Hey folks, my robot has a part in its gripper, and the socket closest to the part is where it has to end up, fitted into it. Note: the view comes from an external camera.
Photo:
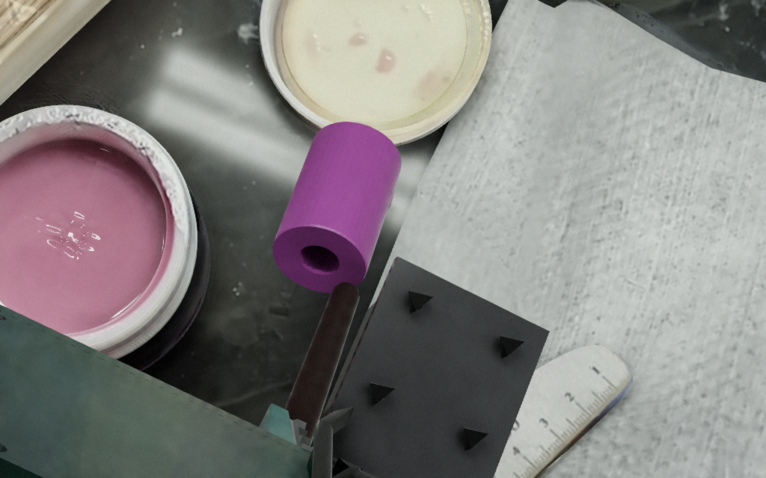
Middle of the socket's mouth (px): (319, 260)
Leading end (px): (348, 288)
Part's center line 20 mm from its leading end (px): (324, 351)
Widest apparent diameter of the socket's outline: 42 px
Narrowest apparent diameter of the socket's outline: 27 px
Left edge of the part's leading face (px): (335, 283)
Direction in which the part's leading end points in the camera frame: [0.25, -0.70, 0.67]
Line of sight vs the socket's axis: 50°
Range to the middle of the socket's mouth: 42.3 cm
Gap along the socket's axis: 0.57 cm
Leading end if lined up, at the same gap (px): (312, 277)
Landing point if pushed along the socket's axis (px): (354, 270)

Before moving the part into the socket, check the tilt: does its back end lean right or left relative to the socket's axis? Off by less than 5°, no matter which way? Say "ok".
ok

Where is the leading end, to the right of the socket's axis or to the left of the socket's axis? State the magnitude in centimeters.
0.86 cm right

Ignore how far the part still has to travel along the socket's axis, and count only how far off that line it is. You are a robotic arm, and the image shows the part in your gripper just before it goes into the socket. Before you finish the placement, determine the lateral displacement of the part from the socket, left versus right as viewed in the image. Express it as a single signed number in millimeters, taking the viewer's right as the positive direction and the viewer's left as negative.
+8.6 mm
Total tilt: 1°
